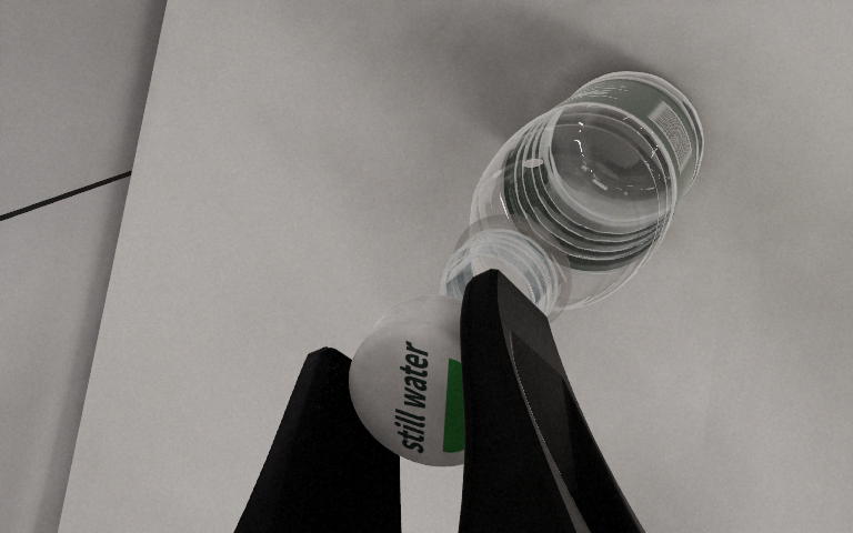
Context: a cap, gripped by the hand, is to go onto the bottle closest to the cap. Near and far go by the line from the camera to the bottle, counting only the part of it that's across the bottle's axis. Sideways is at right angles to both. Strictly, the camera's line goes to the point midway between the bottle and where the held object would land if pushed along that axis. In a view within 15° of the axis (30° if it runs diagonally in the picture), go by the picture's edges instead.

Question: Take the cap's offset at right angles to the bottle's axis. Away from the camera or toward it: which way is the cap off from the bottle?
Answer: toward
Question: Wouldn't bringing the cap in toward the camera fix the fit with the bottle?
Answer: No
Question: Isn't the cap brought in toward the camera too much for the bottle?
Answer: Yes
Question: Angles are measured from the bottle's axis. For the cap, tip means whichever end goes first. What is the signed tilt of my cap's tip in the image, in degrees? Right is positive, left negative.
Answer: -6°
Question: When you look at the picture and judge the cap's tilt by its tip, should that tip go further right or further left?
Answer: The tip should go further right.
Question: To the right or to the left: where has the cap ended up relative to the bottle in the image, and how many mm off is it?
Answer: To the right, 2.5 mm
